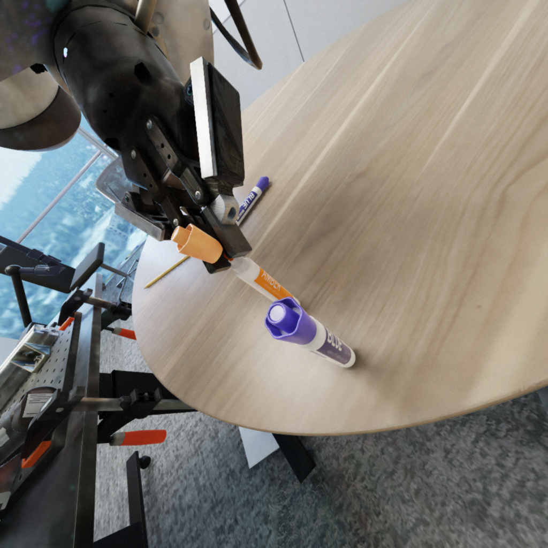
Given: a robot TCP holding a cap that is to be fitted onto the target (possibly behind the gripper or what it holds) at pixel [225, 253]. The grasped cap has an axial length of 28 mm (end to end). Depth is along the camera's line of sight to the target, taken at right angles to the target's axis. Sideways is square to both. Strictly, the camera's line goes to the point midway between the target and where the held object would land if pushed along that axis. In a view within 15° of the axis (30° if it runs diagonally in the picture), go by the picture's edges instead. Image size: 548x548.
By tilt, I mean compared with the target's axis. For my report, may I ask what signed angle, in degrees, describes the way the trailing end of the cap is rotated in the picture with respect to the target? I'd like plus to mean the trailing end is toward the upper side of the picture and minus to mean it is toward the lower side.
-10.4°
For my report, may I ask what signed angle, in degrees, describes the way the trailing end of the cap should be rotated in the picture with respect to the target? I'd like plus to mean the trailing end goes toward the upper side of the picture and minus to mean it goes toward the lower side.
+10.4°
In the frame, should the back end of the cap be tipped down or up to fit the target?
up
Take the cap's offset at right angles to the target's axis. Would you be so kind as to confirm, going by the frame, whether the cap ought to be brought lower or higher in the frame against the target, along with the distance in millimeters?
Higher, 3.8 mm
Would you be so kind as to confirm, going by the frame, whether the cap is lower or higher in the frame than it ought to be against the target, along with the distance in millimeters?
Lower, 3.8 mm
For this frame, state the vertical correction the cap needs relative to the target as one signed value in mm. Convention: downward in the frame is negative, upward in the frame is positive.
+3.8 mm
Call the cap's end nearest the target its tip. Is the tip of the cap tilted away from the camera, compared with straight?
No
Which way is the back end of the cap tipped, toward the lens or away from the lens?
Away from the lens
